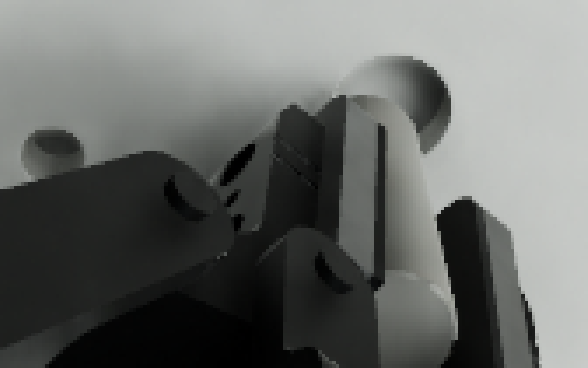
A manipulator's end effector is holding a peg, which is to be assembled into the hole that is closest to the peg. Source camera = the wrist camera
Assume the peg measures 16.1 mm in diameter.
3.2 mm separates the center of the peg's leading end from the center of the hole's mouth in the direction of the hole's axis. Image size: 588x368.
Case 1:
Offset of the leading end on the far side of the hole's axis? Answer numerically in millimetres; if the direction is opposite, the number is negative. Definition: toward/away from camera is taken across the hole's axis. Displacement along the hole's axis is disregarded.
2.8
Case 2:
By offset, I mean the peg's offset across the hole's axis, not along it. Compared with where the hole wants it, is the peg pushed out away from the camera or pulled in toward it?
Pushed out
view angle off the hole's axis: 25°
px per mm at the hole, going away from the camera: 6.3
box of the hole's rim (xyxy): [331, 55, 450, 165]
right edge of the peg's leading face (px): (417, 134)
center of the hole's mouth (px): (391, 111)
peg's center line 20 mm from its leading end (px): (370, 211)
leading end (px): (361, 145)
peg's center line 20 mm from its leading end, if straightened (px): (373, 211)
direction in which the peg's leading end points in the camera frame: [-0.03, -0.42, 0.91]
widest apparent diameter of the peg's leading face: 113 px
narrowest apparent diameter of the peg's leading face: 101 px
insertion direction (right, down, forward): [-0.04, -0.41, 0.91]
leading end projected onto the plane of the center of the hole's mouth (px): (360, 135)
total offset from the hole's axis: 5.8 mm
